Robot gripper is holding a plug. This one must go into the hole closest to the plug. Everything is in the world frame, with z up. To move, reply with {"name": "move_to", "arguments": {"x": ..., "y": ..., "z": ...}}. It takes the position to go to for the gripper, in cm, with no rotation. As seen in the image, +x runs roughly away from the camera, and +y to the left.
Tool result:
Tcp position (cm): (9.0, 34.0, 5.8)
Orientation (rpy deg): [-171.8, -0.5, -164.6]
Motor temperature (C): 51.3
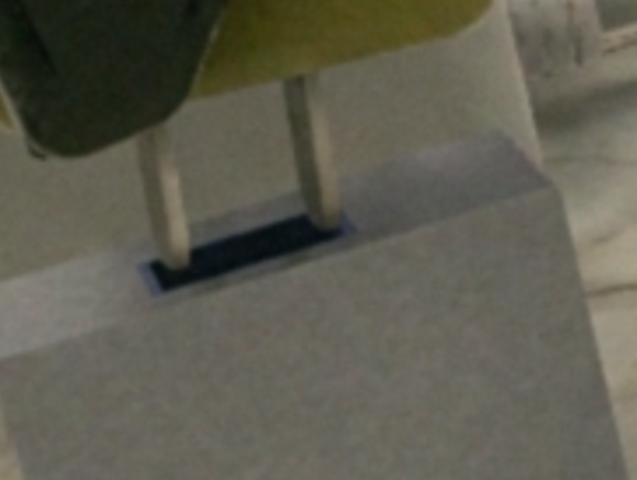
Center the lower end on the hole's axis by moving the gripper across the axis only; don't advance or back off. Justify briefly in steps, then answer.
Now at (9.0, 34.0, 5.8)
Move by (0.2, 0.1, 0.0)
x: 9.0 + 0.2 = 9.2
y: 34.0 + 0.1 = 34.1
z: 5.8 + 0.0 = 5.8
Answer: {"name": "move_to", "arguments": {"x": 9.2, "y": 34.1, "z": 5.8}}
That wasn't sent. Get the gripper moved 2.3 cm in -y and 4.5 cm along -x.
{"name": "move_to", "arguments": {"x": 4.5, "y": 31.7, "z": 5.8}}
